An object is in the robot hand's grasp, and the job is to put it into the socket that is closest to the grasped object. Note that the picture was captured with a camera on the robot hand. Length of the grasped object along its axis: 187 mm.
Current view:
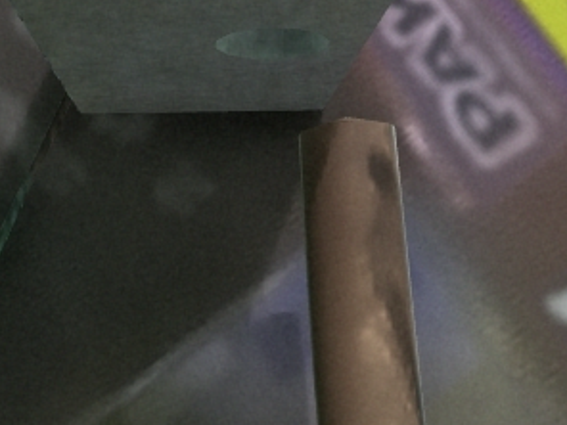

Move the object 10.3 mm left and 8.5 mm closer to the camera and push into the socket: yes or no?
Yes. It's already straight, so go ahead.

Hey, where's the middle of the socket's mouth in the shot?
[272, 44]

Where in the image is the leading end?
[347, 117]

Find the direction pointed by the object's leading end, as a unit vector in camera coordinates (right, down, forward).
[-0.07, -0.96, 0.27]

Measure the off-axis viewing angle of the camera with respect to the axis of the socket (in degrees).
74°

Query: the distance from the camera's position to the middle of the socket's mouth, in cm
12.0 cm

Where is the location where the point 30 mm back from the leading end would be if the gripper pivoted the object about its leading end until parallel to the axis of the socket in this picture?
[358, 331]

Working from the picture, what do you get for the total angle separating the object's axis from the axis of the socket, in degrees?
1°
